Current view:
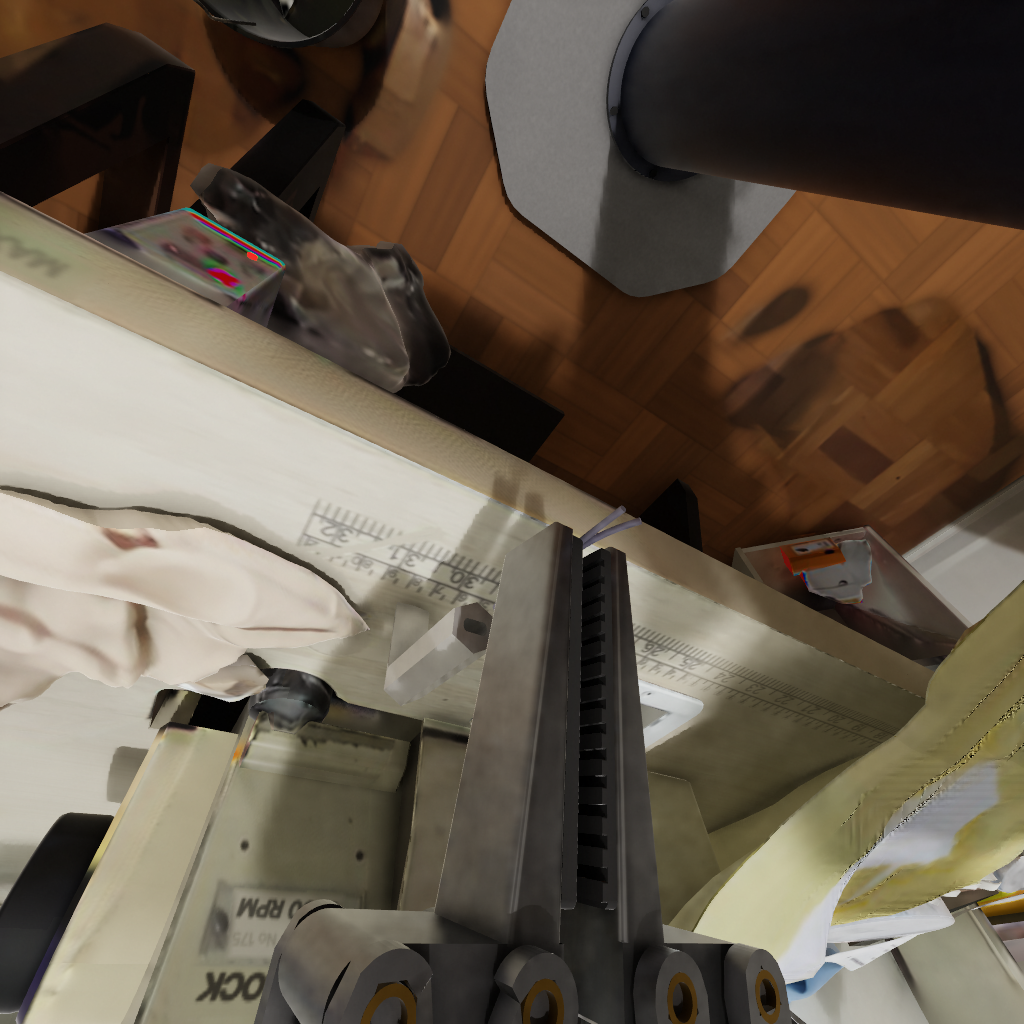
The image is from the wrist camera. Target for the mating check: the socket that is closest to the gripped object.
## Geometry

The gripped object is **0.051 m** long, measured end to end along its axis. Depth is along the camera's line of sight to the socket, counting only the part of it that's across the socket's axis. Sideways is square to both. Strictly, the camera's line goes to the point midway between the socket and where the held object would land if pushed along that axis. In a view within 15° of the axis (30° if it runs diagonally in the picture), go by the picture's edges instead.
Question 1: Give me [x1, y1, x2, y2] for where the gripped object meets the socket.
[440, 580, 540, 680]
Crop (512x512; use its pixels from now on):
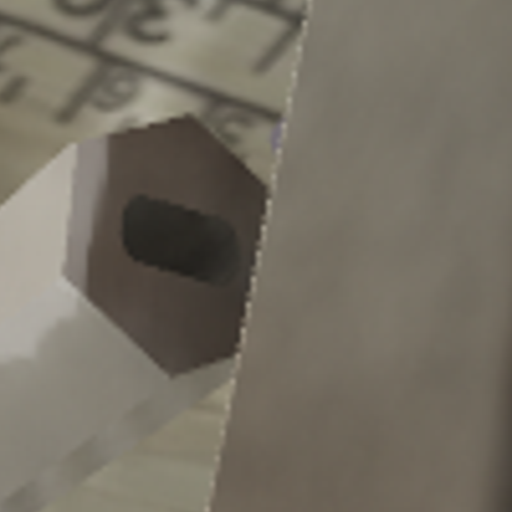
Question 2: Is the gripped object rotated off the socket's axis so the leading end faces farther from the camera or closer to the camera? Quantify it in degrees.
Closer, 1°
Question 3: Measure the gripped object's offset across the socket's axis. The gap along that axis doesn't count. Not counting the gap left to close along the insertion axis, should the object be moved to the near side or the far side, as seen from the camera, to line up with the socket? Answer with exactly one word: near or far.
near
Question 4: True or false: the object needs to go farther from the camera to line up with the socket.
False
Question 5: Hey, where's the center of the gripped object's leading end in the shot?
[290, 161]
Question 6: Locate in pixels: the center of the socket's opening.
[181, 240]
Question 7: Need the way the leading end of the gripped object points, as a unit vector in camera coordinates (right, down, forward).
[-0.54, 0.54, 0.64]
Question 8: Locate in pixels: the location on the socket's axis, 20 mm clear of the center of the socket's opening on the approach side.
[377, 86]
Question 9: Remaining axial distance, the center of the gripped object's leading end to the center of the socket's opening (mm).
9 mm
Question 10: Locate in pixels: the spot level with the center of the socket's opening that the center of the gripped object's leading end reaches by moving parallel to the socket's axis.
[210, 223]
